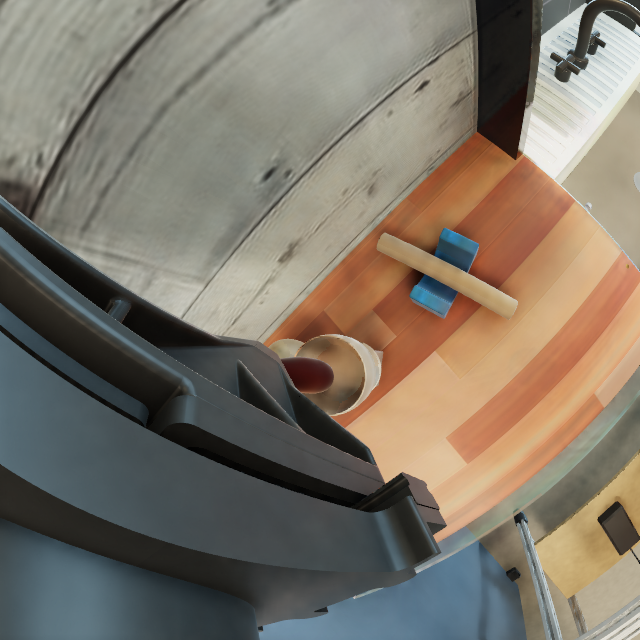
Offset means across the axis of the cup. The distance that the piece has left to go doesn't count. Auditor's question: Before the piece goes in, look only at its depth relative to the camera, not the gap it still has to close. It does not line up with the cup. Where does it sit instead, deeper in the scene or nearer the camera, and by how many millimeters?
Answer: Deeper in the scene, 2.2 mm
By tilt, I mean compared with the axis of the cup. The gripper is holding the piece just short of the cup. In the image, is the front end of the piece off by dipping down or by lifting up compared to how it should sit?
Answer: down
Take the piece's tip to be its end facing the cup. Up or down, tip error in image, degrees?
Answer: Down 9°
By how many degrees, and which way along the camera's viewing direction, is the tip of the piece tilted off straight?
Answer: 5° toward the camera
